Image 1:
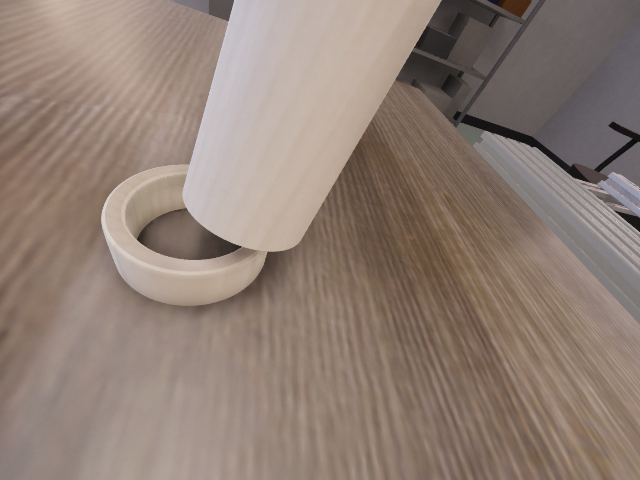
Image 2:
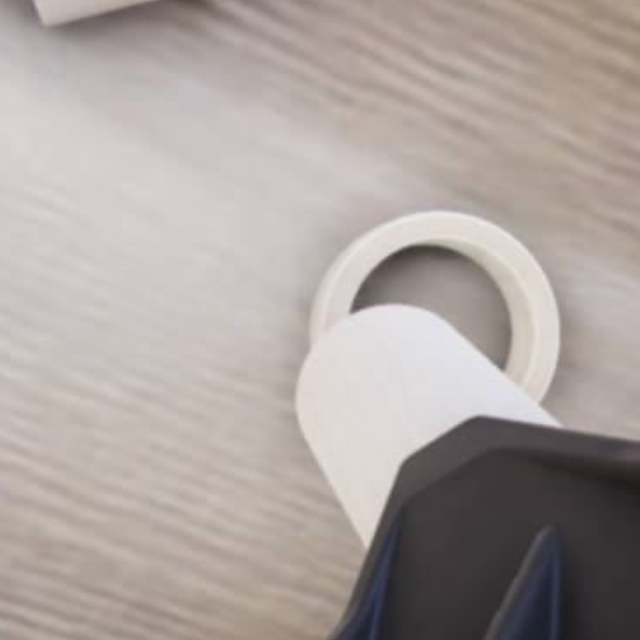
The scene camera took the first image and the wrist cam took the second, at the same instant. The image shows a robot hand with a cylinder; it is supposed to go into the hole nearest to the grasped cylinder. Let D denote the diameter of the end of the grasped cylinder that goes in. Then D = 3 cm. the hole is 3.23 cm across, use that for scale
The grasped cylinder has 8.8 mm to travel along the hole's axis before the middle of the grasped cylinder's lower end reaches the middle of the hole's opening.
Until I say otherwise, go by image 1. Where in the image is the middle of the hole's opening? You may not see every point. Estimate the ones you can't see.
[197, 209]
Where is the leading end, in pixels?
[248, 209]
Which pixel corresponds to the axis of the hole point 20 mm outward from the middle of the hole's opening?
[196, 143]
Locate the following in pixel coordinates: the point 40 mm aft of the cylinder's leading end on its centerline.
[326, 30]
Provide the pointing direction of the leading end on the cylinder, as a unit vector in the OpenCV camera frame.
[-0.47, 0.74, 0.48]
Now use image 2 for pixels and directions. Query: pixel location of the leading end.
[388, 394]
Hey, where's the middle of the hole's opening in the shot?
[443, 335]
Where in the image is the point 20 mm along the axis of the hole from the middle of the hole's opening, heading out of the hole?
[471, 337]
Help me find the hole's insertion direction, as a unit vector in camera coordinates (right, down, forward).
[-0.25, -0.09, 0.96]
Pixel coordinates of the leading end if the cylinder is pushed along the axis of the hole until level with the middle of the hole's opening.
[379, 391]
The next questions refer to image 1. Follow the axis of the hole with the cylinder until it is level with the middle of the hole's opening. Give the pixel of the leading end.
[244, 233]
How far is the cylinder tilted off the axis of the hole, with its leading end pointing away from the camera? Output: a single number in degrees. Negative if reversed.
-10
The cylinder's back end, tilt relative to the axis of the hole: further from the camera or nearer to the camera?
further
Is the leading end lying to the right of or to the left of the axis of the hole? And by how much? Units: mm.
right, 12 mm
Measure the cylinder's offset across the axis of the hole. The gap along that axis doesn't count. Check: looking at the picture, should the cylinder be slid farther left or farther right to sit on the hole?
Farther left
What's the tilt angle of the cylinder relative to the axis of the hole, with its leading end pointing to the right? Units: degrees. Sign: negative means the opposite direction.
-13
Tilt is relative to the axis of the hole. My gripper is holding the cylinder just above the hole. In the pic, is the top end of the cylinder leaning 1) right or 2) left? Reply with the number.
1
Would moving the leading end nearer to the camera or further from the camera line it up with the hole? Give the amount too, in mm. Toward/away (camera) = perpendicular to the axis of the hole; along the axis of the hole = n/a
further, 7 mm
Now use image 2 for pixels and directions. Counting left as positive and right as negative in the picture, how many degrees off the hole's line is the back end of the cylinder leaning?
-5°
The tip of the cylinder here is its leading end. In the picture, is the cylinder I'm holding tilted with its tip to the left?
Yes
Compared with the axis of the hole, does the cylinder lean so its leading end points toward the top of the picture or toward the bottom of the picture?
up
